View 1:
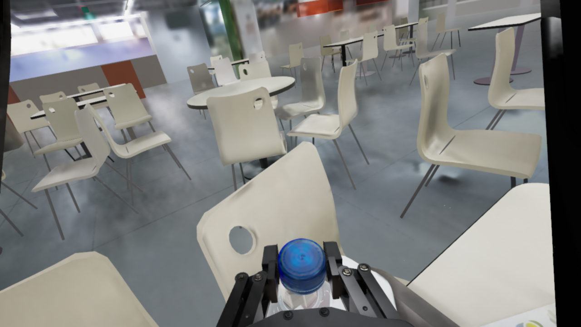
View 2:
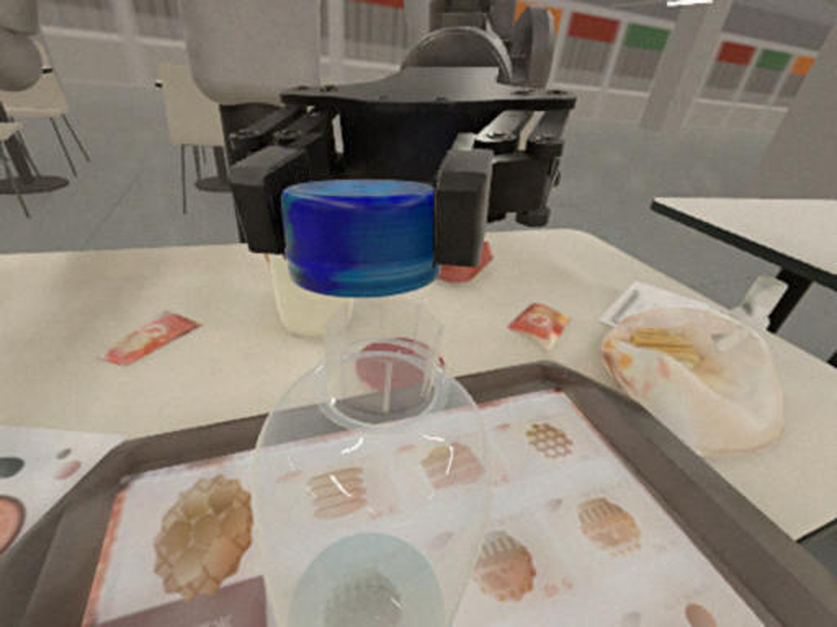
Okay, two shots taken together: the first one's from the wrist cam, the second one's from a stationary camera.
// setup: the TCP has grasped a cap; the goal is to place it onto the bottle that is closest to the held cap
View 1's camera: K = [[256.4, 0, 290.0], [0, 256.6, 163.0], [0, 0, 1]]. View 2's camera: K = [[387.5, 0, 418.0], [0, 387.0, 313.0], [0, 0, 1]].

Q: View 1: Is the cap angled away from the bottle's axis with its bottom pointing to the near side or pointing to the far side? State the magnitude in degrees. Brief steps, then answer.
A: Bottom at (302,272)
10 mm back along its center line: (302,263)
If it were straight, that would be at (300,262)
The difference has a component of 1.6 px to the near side
At about 1.23 px/mm, that's 1.6 / 1.23 = 1.3 mm
Its upper end leans asin(1.3 / 10) = 7° that way, so its bottom points to the far side
=> far side, 7°

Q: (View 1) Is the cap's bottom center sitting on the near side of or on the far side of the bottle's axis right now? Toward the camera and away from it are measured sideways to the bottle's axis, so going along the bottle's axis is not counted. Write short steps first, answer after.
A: View 1: bottom at (302,272), bottle at (296,279)
View 2: bottom at (366,270), bottle at (385,325)
Let g be the gap along the axis, d the offset away from view 1's camera, and s the offset to the right in view 1
s ≈ 5.1 mm
In view 1 it looks 3.3 mm out along the axis: 0.62 g + 0.78 d - 0.02 s = 3.3
In view 2 it looks 11.4 mm out along the axis: 0.83 g - 0.56 d + 0.06 s = 11.4
Solving: g = 10.6 mm, d = -4.1 mm
=> near side
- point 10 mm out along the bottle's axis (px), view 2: (387,285)
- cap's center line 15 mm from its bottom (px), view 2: (363,198)
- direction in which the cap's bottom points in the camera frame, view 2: [-0.01, 0.91, 0.42]
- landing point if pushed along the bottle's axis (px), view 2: (365,313)
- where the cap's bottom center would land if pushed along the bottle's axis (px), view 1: (304,282)

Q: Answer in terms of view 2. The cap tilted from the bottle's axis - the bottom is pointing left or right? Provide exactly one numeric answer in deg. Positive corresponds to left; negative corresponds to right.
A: -4

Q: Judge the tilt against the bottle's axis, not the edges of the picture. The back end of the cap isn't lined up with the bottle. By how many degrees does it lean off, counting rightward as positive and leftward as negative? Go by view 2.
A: -4°

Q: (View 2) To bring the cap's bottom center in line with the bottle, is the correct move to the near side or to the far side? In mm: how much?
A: near side, 4.7 mm

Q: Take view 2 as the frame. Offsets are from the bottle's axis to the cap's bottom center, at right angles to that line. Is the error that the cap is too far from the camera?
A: Yes
